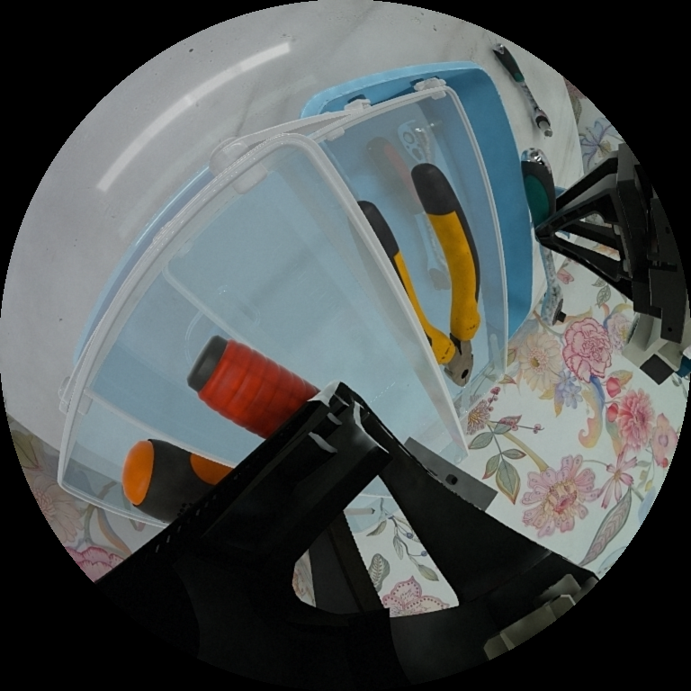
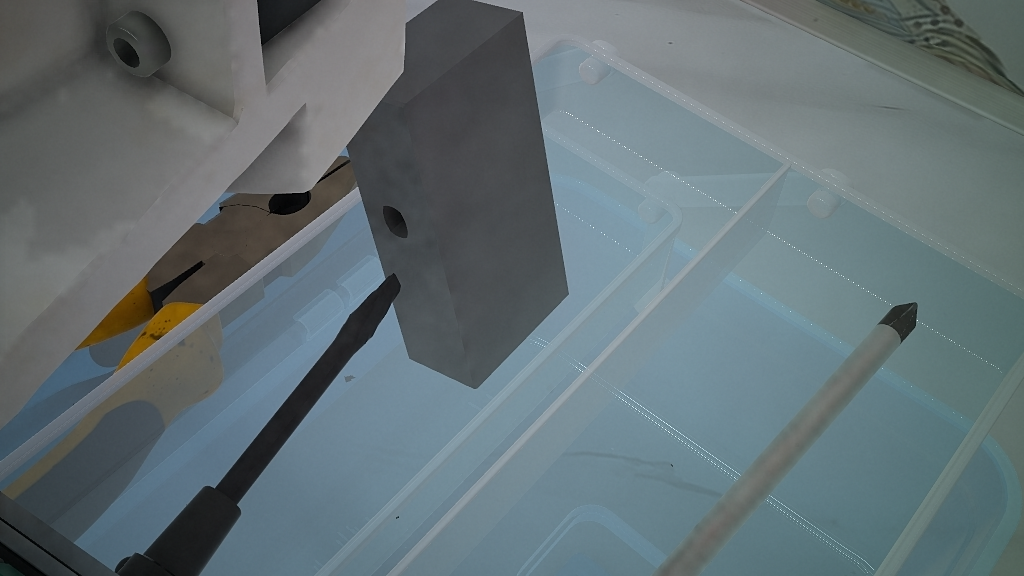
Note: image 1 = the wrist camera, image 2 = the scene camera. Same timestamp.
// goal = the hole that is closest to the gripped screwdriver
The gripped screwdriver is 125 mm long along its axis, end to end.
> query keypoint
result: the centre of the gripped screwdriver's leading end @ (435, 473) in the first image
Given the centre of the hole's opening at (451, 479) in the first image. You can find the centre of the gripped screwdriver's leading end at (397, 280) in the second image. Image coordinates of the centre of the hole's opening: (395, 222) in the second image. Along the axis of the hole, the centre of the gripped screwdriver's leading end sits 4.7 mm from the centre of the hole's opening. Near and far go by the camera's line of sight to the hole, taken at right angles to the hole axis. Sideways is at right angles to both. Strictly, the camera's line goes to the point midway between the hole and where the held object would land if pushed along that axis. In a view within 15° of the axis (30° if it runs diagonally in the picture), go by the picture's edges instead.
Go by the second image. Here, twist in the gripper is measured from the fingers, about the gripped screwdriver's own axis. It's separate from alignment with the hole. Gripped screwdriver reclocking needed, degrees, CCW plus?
-18°
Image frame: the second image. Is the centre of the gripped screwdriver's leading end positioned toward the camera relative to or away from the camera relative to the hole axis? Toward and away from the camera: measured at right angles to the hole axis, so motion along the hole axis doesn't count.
away
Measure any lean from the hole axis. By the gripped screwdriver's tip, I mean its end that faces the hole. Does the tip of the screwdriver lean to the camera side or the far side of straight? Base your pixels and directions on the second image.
It leans to the camera side, by 5°.
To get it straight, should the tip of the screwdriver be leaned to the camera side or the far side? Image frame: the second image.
Lean it 5° to the far side.
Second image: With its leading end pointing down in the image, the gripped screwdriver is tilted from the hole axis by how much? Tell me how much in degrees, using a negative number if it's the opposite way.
-9
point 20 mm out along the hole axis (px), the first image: (445, 477)
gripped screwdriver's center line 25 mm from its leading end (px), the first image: (416, 467)
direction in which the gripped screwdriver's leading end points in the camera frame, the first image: [0.65, 0.54, 0.53]
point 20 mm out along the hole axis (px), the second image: (317, 289)
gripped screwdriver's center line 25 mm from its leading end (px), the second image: (313, 386)
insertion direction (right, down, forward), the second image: [0.60, -0.59, 0.53]
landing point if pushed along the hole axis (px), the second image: (414, 264)
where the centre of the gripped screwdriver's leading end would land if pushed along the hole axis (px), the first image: (436, 474)
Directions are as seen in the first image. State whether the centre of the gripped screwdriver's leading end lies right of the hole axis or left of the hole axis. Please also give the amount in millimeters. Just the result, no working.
8.0 mm left
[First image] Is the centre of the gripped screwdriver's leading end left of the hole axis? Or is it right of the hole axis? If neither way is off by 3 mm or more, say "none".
left
